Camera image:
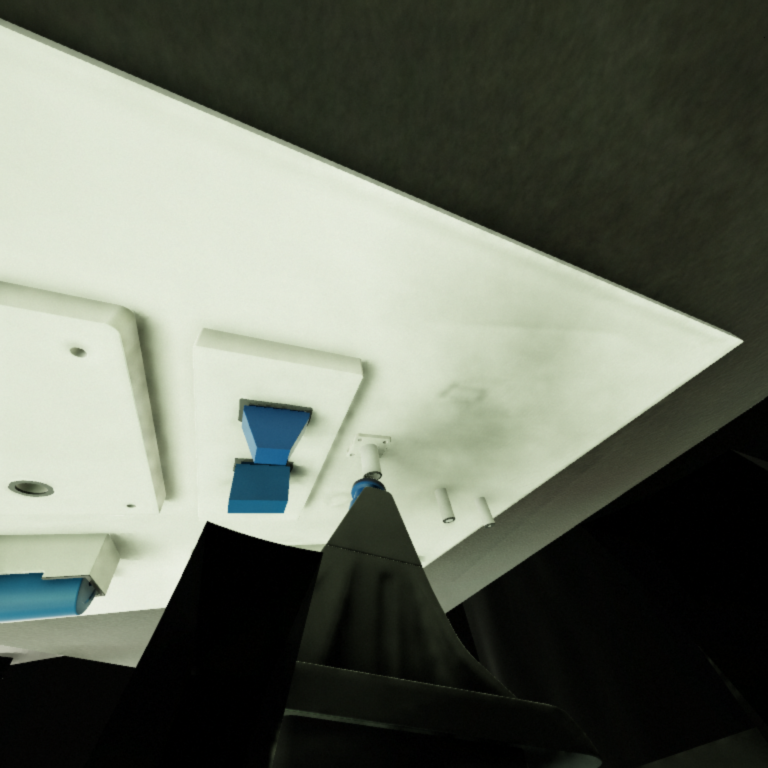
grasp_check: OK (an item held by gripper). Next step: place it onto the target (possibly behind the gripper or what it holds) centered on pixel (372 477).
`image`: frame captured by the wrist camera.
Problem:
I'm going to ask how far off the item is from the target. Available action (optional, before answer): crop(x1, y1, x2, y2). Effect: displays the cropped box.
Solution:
crop(320, 420, 420, 520)
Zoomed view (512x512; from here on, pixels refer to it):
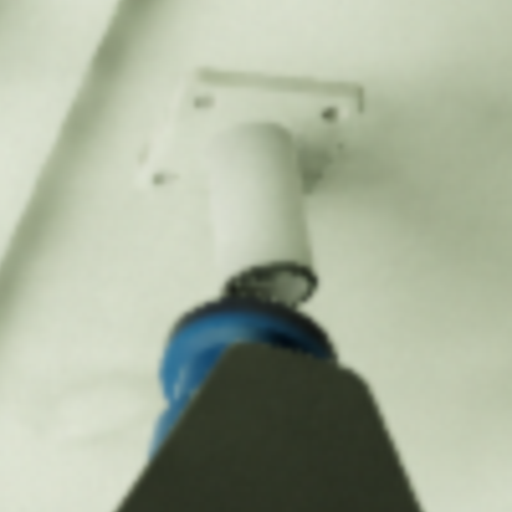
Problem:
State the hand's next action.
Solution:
Tilt the item's rear end 13° right and 19° away from the camera, pivoting on its leading end. Move the item 2.2 mm right and 2.8 mm away from the camera. Then guide it straight on.
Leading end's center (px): (251, 356)
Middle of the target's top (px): (270, 293)
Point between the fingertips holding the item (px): (251, 420)
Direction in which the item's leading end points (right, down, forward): [0.08, -0.46, 0.88]
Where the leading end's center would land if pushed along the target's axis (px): (242, 281)
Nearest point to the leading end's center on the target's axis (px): (280, 366)
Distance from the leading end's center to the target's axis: 3.5 mm
